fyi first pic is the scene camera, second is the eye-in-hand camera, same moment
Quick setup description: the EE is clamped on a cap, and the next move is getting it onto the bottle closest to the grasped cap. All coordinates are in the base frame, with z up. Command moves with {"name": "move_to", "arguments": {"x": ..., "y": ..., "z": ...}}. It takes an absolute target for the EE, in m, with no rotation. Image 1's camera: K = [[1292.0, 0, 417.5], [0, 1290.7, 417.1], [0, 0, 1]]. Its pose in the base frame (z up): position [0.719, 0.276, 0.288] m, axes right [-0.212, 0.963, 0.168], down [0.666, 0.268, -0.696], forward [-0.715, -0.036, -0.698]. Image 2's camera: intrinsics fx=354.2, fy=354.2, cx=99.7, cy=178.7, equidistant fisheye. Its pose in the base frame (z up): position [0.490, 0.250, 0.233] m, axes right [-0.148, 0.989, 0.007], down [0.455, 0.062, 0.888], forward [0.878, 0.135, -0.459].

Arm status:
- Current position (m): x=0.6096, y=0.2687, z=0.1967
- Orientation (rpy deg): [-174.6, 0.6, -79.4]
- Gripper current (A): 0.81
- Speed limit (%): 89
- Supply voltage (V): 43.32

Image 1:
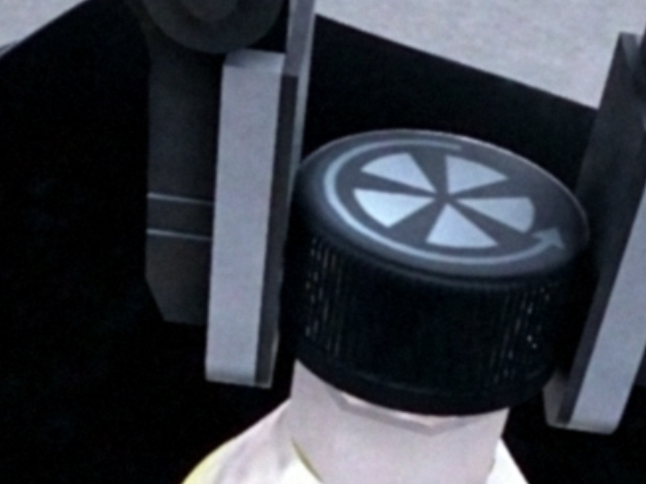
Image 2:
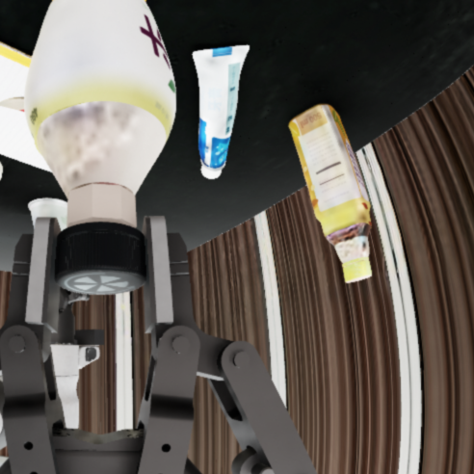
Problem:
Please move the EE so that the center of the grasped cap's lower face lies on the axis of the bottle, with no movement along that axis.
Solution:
{"name": "move_to", "arguments": {"x": 0.6094, "y": 0.2687, "z": 0.1967}}
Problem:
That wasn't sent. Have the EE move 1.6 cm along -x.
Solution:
{"name": "move_to", "arguments": {"x": 0.5936, "y": 0.2687, "z": 0.1967}}
